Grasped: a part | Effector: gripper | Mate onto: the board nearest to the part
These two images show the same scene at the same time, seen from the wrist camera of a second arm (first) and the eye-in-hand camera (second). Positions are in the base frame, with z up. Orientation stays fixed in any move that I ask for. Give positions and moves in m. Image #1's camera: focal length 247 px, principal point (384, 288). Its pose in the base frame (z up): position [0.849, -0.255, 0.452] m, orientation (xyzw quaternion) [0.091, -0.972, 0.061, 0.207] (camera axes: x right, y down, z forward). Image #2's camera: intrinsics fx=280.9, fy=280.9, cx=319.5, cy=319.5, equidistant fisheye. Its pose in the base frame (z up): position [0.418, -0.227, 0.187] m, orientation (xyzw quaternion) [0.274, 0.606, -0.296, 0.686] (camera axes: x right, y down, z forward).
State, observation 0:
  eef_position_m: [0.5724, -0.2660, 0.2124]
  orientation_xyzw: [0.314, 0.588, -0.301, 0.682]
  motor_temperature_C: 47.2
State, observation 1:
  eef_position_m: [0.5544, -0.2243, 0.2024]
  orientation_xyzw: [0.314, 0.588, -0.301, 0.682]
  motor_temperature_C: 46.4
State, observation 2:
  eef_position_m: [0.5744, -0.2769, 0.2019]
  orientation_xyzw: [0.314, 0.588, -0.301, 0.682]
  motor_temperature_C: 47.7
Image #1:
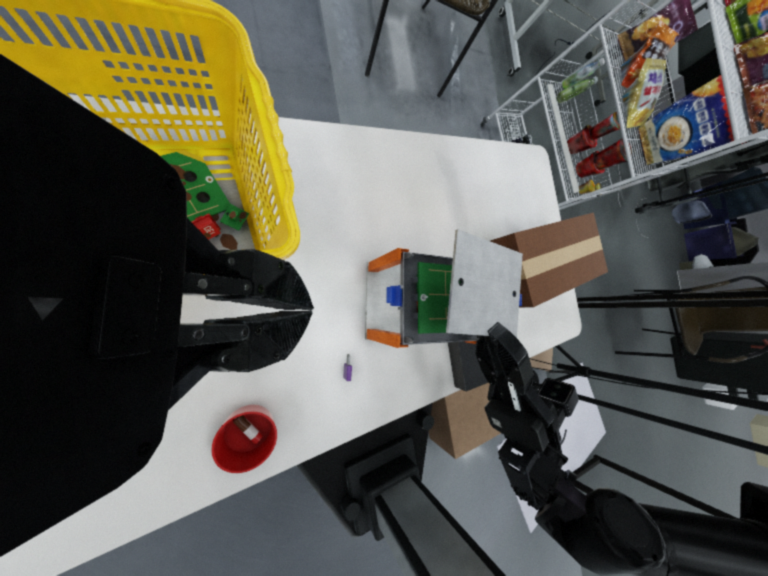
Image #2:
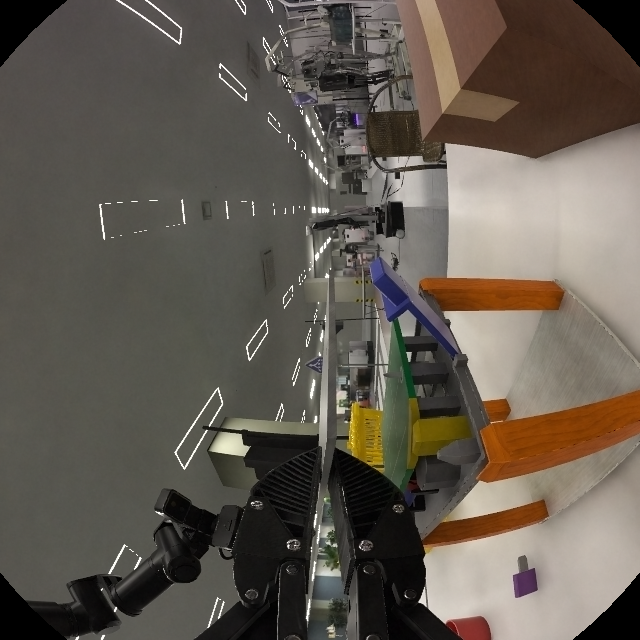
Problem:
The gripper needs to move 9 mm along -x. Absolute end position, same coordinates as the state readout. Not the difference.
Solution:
[0.5654, -0.2769, 0.2019]
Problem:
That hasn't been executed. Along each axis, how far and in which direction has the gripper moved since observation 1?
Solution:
[0.0200, -0.0526, -0.0005]
